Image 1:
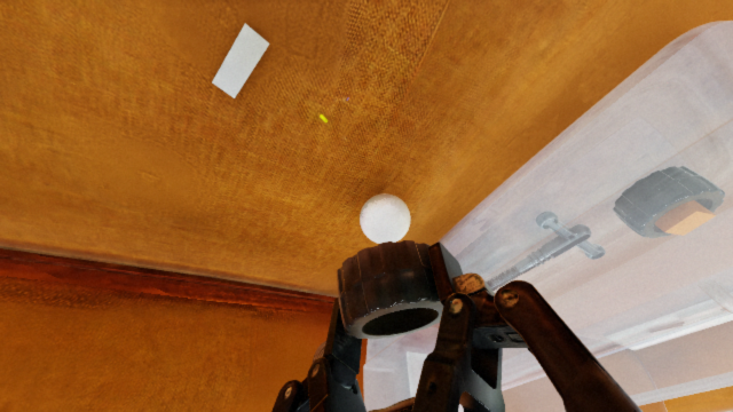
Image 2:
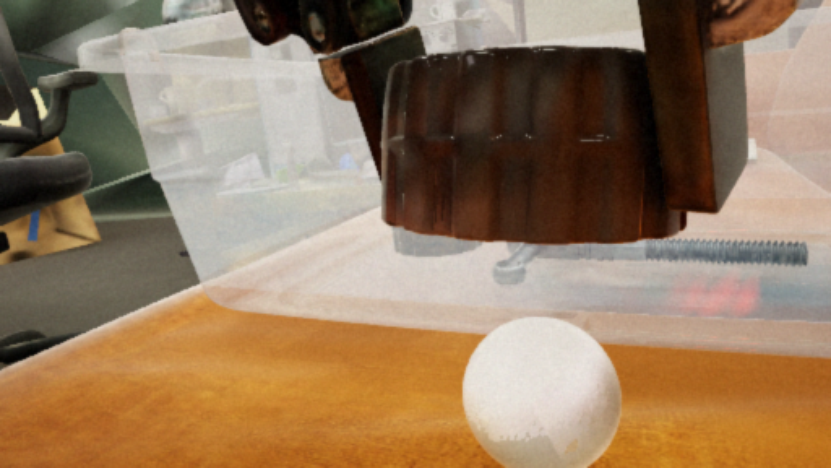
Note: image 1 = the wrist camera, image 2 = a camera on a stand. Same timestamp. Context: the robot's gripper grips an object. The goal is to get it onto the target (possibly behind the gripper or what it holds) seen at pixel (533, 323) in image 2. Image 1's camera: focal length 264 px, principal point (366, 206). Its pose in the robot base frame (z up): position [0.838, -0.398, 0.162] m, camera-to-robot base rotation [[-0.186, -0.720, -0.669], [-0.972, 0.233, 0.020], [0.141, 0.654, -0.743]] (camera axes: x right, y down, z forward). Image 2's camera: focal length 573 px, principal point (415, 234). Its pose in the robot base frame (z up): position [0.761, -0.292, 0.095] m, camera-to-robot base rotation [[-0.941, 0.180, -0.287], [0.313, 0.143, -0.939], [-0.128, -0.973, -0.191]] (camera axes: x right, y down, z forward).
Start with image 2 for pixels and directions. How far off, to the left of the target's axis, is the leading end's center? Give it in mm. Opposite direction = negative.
-0.4
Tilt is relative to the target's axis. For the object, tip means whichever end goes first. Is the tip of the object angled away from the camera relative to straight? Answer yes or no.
no
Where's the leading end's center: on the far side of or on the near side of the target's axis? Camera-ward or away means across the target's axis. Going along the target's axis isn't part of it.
near side
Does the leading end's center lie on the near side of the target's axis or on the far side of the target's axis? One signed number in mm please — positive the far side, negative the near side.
-7.2
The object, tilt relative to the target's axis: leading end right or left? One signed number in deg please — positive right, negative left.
-7
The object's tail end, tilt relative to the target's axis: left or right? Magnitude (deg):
7 degrees right
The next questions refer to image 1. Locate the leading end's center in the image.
(387, 268)
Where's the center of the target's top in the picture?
(390, 237)
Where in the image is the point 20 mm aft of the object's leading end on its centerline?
(395, 301)
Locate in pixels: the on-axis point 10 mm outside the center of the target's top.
(393, 248)
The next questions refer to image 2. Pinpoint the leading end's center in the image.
(525, 222)
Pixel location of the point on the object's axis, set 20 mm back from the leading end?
(529, 125)
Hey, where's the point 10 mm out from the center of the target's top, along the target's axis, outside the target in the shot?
(529, 281)
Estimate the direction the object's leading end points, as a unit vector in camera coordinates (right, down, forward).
[-0.01, 0.99, 0.15]
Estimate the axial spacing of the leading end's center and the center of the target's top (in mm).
25.2
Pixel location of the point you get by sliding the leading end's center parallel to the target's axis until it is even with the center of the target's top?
(536, 334)
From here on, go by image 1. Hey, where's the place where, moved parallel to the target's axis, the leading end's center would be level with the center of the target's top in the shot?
(379, 236)
